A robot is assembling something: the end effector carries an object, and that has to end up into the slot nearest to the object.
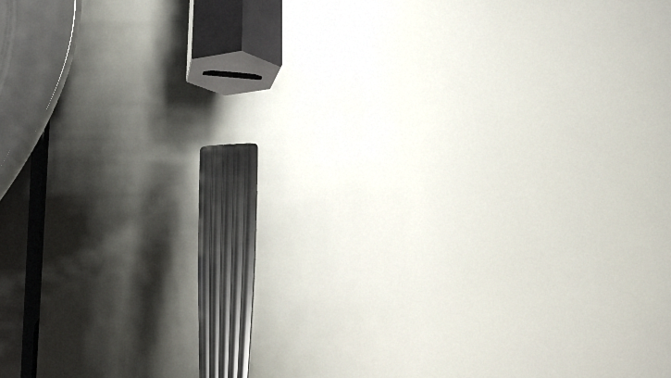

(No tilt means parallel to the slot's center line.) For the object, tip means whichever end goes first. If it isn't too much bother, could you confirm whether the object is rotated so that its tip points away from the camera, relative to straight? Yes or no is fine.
Yes
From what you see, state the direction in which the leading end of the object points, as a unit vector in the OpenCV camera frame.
[0.03, -0.95, 0.31]
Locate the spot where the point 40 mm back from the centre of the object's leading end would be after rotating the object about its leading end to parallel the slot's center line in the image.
(224, 310)
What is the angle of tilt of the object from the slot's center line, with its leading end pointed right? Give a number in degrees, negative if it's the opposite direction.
0
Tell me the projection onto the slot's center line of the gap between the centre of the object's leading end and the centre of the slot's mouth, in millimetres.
22 mm
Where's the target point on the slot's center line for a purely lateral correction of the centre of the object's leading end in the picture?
(230, 153)
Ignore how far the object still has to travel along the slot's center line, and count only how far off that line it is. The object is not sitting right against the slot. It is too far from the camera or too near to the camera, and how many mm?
Too near to the camera, by 6 mm.
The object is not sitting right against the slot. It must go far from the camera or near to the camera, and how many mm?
Far from the camera, by 6 mm.
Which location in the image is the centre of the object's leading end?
(228, 144)
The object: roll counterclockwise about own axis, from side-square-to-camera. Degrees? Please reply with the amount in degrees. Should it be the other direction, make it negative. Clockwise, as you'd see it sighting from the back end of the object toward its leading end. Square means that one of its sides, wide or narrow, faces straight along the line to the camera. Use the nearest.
11
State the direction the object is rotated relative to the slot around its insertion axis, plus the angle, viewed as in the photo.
counterclockwise, 19°
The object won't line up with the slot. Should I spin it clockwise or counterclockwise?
Spin it 19° clockwise.
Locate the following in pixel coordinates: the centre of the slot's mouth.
(232, 74)
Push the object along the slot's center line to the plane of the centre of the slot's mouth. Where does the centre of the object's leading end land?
(230, 63)
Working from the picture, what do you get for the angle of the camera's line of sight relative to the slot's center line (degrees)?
64 degrees
